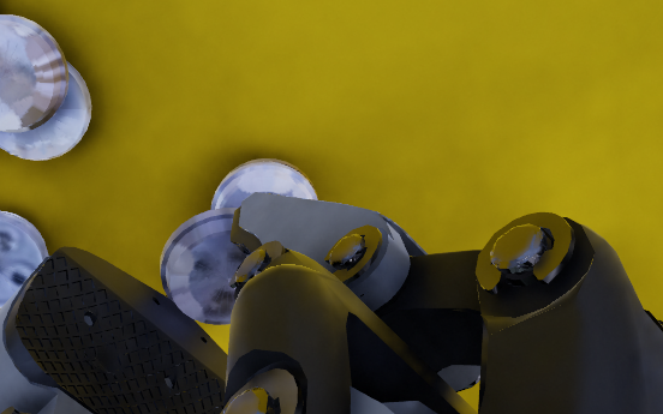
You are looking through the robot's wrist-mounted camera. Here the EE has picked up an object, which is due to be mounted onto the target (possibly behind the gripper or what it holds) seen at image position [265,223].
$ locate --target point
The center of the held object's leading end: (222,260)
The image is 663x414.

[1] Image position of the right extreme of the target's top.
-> (316,223)

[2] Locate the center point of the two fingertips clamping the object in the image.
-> (225,263)

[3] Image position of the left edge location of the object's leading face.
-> (159,267)

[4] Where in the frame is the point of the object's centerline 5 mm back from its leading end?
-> (226,274)

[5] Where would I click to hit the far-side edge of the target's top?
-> (265,268)

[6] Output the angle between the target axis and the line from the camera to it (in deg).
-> 25

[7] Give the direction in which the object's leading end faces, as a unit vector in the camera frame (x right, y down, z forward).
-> [-0.19, -0.44, 0.88]

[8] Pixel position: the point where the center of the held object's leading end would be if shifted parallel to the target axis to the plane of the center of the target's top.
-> (224,226)

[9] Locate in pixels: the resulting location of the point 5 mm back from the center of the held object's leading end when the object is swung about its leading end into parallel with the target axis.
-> (221,272)

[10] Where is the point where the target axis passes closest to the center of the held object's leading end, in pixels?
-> (268,256)

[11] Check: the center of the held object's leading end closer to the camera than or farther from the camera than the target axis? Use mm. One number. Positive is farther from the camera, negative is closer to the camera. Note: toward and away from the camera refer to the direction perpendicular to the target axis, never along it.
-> 0.8

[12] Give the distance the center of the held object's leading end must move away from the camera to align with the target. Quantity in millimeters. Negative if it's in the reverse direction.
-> -0.8

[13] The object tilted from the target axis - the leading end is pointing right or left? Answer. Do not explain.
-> Left

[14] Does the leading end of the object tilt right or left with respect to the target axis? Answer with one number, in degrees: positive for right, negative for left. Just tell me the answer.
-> -11

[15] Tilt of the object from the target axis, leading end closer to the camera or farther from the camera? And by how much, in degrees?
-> 8° closer

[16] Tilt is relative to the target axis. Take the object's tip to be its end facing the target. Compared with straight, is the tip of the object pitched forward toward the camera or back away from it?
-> The tip is pitched forward toward the camera.

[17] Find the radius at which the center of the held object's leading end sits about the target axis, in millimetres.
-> 9.5
